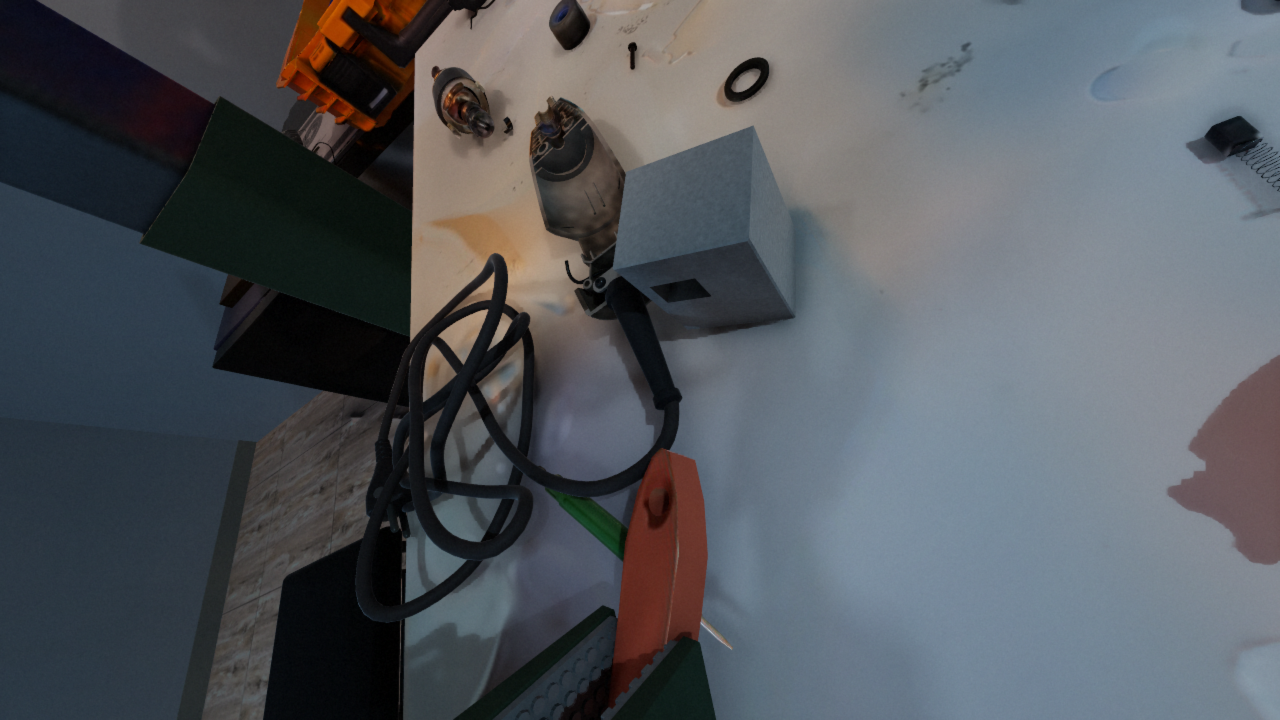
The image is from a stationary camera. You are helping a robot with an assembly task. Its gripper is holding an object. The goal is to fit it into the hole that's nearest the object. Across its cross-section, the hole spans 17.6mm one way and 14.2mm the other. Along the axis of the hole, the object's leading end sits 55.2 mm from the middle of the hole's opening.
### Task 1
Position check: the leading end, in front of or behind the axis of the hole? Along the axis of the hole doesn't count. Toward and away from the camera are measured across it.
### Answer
in front
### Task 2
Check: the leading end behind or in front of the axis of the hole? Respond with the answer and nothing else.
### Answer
in front
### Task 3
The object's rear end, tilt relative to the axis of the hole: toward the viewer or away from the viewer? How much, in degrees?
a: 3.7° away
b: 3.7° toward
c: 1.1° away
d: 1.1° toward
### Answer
b
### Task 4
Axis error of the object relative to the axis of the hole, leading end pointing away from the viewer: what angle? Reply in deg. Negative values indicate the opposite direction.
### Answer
3.7
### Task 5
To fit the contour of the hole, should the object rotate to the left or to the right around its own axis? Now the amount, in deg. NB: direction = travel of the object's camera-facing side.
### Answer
11.9° right
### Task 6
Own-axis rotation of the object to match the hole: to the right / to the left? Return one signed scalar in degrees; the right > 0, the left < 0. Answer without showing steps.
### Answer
11.9
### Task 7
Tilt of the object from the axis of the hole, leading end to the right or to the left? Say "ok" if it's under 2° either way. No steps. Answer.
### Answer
right
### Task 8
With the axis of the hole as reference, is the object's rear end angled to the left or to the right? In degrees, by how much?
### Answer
3.6° left
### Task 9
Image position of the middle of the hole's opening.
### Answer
[680, 291]
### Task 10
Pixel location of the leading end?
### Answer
[676, 452]
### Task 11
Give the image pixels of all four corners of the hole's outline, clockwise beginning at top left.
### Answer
[648, 286], [695, 278], [711, 296], [667, 302]
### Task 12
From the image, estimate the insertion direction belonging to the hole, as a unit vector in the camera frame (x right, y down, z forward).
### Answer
[0.11, -0.96, 0.27]
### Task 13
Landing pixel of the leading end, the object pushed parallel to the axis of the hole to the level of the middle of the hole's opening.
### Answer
[689, 289]
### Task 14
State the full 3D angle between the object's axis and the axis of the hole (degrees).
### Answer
5.2
